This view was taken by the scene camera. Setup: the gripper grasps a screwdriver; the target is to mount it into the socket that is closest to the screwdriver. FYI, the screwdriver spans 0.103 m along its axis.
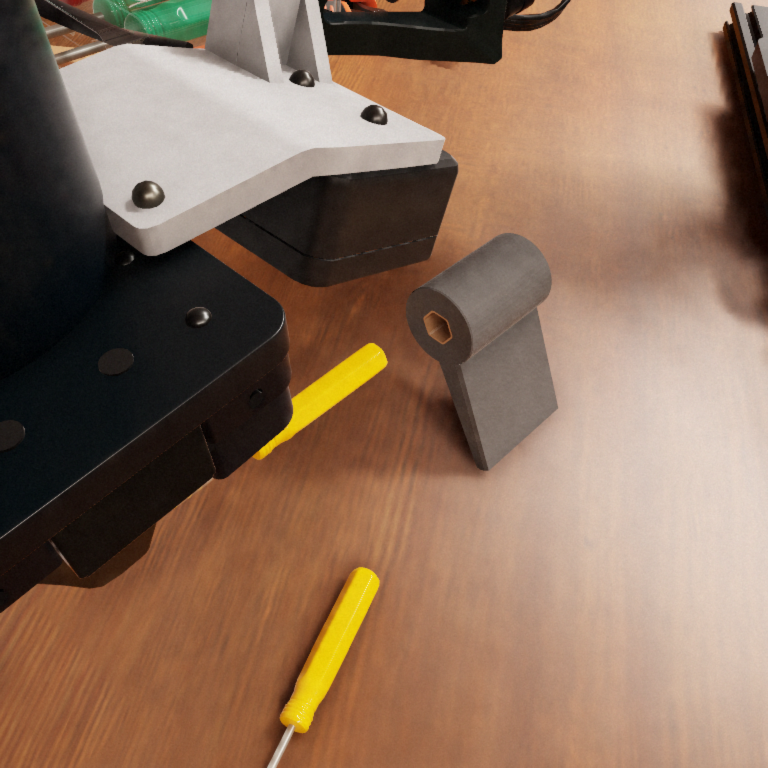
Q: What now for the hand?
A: Shift the screwdriver 4.0 mm toward the bottom of the picture and 2.8 mm to the far side. Then push it straight in.
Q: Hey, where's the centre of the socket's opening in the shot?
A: (437, 327)
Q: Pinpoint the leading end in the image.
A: (379, 353)
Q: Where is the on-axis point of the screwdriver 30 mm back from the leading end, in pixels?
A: (309, 404)
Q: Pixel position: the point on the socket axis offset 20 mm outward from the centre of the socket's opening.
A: (396, 356)
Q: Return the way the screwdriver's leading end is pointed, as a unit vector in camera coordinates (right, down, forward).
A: [0.68, -0.52, 0.52]
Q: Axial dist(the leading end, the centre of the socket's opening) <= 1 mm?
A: No
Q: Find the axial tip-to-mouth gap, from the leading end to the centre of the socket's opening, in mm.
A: 26.5 mm
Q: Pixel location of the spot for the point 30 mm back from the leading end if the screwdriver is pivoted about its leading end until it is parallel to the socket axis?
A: (308, 402)
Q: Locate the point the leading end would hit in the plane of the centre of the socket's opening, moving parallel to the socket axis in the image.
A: (435, 314)
